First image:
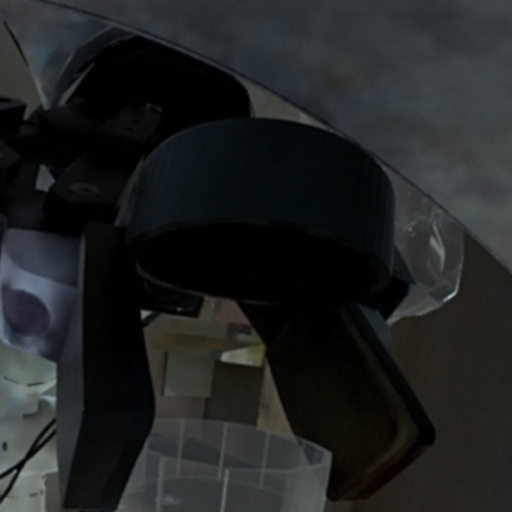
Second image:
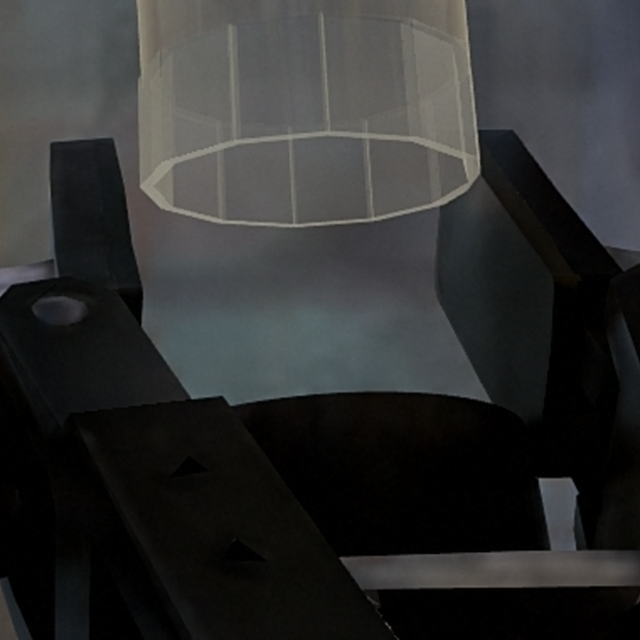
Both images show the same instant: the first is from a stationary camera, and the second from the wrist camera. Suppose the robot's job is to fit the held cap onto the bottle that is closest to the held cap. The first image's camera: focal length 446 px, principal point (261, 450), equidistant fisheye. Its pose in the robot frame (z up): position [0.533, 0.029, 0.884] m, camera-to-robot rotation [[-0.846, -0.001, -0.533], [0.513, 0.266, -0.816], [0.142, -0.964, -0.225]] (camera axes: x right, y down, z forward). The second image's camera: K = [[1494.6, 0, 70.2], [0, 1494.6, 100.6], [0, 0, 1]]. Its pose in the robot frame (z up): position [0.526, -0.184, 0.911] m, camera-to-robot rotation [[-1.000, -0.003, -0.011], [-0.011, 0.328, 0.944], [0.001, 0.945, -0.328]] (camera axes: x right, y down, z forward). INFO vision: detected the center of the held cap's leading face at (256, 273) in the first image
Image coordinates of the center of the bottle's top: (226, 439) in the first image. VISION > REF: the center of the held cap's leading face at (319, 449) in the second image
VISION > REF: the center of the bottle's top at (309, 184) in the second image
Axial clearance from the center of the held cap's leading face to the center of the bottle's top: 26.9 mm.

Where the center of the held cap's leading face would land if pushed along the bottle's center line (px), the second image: (304, 190)
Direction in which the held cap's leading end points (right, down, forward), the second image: [-0.04, -0.89, 0.46]
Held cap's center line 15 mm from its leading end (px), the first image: (265, 189)
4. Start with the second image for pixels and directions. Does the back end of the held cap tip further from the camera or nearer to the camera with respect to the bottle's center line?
Nearer
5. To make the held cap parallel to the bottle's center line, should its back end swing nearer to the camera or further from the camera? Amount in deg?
Further, 8 degrees
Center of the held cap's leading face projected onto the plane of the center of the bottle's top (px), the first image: (232, 443)
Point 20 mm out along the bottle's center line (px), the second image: (320, 376)
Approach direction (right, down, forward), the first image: [-0.14, 0.96, 0.23]
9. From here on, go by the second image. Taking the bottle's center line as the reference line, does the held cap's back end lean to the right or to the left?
Right
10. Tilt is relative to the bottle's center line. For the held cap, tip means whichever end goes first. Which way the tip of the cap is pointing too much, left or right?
It points too much to the left.
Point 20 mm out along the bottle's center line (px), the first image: (242, 316)
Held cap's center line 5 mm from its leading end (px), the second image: (324, 500)
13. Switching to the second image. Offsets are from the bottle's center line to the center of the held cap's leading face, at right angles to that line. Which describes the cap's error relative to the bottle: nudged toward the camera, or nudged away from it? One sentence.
It's nudged away from the camera.
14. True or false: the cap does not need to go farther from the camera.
True
